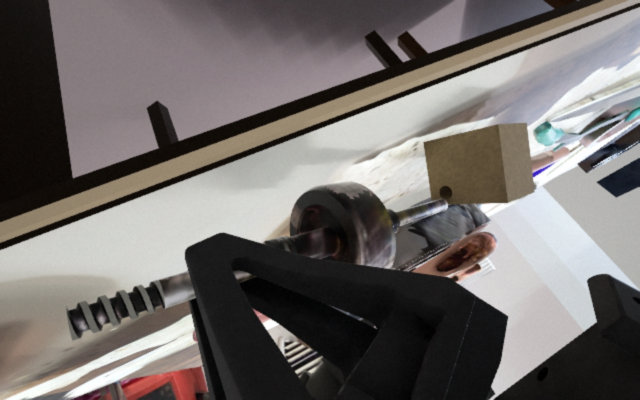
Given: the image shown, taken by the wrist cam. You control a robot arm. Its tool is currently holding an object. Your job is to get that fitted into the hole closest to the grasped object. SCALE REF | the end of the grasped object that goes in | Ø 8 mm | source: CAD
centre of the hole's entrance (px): [445, 192]
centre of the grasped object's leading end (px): [442, 204]
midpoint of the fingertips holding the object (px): [202, 254]
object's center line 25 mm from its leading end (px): [421, 211]
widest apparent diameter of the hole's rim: 14 px
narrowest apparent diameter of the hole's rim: 13 px
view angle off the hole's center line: 33°
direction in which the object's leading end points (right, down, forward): [0.76, -0.15, 0.63]
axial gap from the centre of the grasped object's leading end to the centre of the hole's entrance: 0.8 mm
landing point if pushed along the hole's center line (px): [443, 204]
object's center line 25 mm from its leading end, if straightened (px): [418, 212]
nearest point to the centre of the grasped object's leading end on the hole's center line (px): [444, 192]
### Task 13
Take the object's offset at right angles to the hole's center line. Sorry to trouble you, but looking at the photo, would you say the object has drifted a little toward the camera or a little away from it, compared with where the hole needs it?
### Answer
away
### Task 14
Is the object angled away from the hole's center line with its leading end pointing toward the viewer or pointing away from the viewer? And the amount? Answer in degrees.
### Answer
5° away
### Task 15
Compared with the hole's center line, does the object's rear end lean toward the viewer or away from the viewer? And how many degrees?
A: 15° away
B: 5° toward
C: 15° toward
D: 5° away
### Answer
B
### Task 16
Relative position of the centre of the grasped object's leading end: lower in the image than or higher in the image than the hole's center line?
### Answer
lower
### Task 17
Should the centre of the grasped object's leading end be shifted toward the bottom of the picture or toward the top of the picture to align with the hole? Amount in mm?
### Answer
6.7 mm up
